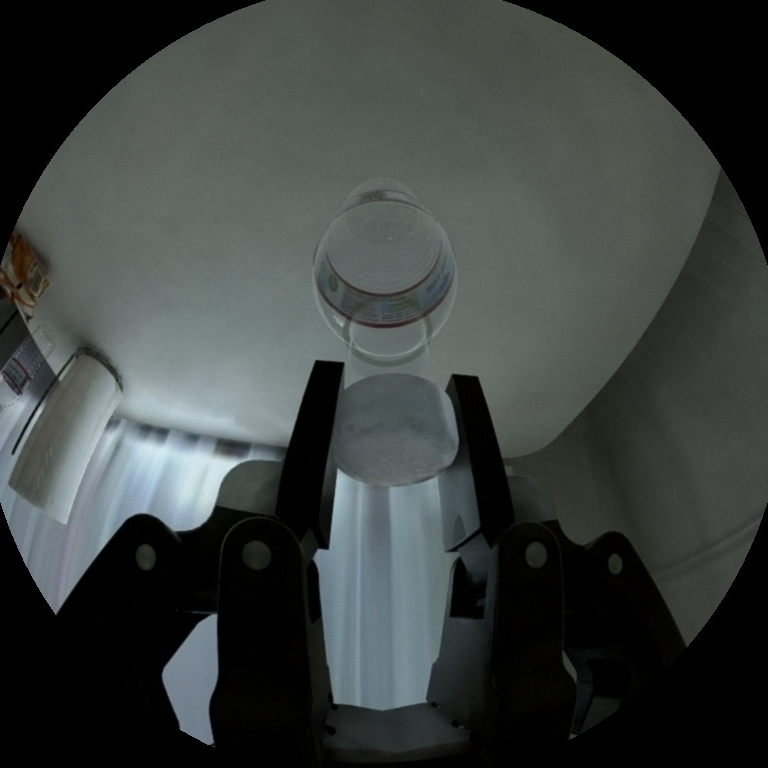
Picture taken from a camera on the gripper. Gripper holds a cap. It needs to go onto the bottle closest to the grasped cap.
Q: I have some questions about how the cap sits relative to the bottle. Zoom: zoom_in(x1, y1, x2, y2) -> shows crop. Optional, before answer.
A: zoom_in(290, 290, 520, 520)
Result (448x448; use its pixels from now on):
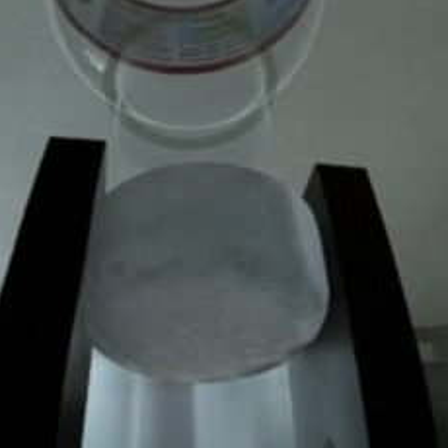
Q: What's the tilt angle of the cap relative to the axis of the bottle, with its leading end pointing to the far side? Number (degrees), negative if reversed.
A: 5
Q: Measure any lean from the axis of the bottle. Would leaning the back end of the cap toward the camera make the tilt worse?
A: Yes
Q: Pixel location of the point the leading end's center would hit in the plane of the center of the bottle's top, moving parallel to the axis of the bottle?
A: [195, 136]
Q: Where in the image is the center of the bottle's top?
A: [192, 128]
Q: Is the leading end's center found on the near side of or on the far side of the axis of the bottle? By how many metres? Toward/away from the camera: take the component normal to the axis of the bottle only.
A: far side, 0.0016 m
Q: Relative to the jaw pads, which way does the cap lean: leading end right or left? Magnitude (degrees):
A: 0 degrees
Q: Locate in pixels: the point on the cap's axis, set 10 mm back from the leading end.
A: [202, 318]
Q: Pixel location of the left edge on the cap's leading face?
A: [84, 252]
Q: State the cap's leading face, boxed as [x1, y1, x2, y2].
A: [83, 158, 317, 315]
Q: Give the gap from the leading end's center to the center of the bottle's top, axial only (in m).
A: 0.0202 m
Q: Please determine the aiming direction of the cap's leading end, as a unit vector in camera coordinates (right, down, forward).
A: [0.00, -0.67, 0.74]
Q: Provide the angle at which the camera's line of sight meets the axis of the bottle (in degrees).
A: 41 degrees
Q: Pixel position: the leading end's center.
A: [200, 249]
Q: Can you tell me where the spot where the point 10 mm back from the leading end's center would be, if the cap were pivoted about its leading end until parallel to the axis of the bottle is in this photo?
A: [204, 323]
